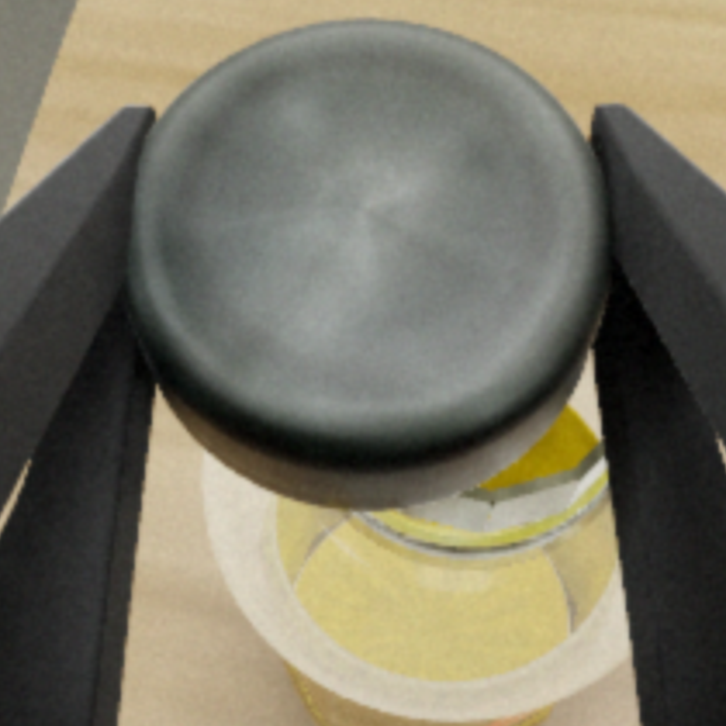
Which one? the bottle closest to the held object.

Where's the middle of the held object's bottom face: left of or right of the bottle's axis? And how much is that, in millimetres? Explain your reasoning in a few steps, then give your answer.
Lower end at (367,294), bottle at (489,341)
Gap along the axis ≈ 19.1 mm
Pushed straight on, it lands at (369,365)
Its miss has a component of 117.7 px left
Scale that way ≈ 9.54 px/mm
Offset = 117.7 / 9.54 = 12.3 mm
Answer: 12.3 mm left
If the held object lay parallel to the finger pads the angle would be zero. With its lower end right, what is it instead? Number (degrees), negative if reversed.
1
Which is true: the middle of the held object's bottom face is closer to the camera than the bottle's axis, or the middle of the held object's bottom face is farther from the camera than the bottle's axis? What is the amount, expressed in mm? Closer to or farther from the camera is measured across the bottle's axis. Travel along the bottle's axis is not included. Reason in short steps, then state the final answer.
Lower end at (367,294), bottle at (489,341)
Gap along the axis ≈ 19.1 mm
Pushed straight on, it lands at (369,365)
Its miss has a component of 33.1 px closer to the camera
Scale that way ≈ 8.69 px/mm
Offset = 33.1 / 8.69 = 3.8 mm
Answer: 3.8 mm closer
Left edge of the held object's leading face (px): (144,269)
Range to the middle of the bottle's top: 14.0 cm
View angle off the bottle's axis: 22°
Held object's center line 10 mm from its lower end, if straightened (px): (366,248)
